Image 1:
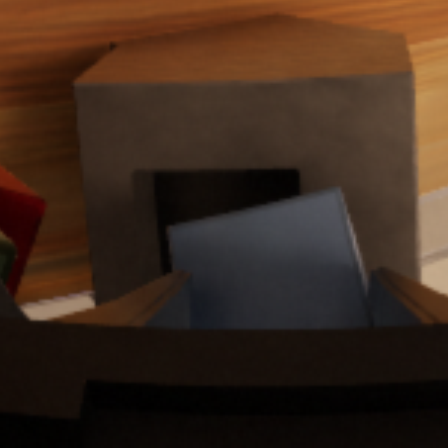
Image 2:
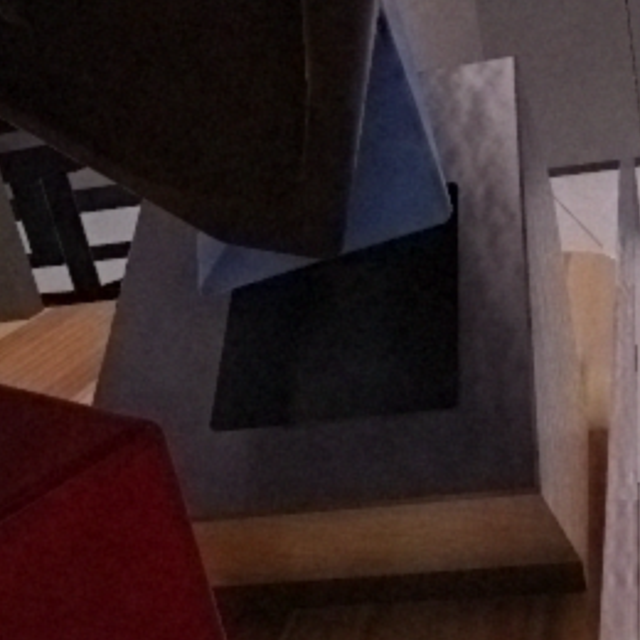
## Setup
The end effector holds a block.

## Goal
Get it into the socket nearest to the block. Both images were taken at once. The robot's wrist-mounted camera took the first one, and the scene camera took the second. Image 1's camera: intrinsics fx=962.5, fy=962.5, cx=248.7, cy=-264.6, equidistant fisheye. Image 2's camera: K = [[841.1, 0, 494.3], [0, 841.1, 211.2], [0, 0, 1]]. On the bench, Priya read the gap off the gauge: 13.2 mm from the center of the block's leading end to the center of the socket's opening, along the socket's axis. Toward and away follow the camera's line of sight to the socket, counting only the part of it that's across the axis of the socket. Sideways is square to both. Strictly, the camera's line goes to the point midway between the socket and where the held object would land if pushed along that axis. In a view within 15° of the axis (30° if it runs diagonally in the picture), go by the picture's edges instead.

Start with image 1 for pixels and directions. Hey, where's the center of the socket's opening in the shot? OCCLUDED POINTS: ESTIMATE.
[219, 243]

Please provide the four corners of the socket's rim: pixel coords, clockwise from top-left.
[130, 170], [299, 167], [307, 312], [144, 311]

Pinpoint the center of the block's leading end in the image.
[275, 277]

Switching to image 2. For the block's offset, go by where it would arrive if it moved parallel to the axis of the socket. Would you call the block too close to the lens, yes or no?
No

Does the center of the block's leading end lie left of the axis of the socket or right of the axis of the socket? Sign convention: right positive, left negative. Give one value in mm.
7.0

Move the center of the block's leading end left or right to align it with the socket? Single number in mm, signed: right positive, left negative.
-7.0

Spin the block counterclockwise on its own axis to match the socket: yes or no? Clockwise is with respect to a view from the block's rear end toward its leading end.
No

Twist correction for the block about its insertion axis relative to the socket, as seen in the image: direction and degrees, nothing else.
clockwise 12°

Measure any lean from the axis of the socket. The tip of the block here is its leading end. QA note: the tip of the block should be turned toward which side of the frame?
Right

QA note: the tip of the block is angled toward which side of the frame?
Left

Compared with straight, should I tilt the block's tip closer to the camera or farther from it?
Farther from the camera.

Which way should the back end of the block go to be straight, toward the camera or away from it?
Toward the camera, by 2°.

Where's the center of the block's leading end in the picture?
[316, 161]

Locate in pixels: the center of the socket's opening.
[340, 299]

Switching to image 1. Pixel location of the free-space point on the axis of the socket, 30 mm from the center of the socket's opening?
[192, 316]

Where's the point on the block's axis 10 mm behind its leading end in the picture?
[273, 304]

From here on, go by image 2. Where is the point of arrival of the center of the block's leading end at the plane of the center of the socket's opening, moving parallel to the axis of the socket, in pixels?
[354, 221]

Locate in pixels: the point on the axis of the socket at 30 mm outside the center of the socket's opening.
[226, 154]

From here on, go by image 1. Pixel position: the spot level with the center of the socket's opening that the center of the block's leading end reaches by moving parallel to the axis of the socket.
[281, 247]

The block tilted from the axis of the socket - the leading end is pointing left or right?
Left

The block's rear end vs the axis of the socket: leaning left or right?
Right
